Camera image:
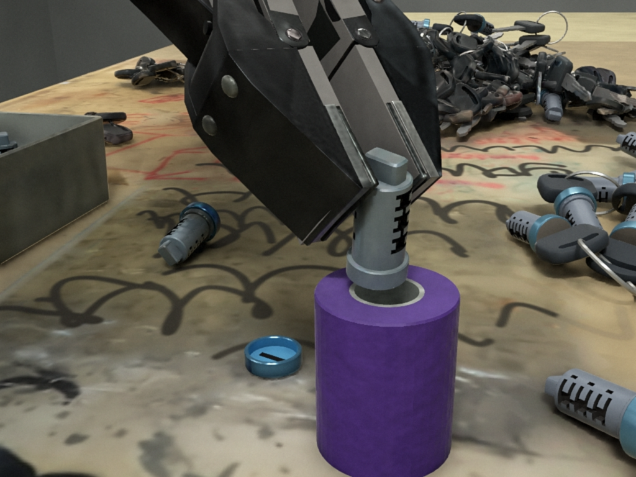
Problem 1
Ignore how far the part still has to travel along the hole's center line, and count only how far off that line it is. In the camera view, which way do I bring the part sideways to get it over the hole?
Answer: To the right
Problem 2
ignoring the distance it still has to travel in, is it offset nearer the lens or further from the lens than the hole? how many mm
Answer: further from the lens, 1 mm
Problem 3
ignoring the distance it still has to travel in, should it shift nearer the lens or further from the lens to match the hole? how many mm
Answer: nearer the lens, 1 mm
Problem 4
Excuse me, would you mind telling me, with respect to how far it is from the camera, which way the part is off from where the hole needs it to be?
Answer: Too far from the camera
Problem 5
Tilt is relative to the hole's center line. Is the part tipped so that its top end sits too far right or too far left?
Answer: right
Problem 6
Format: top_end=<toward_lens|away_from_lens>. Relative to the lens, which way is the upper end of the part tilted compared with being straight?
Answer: top_end=toward_lens
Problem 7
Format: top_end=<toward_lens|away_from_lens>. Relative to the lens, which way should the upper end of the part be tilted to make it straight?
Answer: top_end=away_from_lens
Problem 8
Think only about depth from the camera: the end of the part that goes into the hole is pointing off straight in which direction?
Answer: Away from the camera
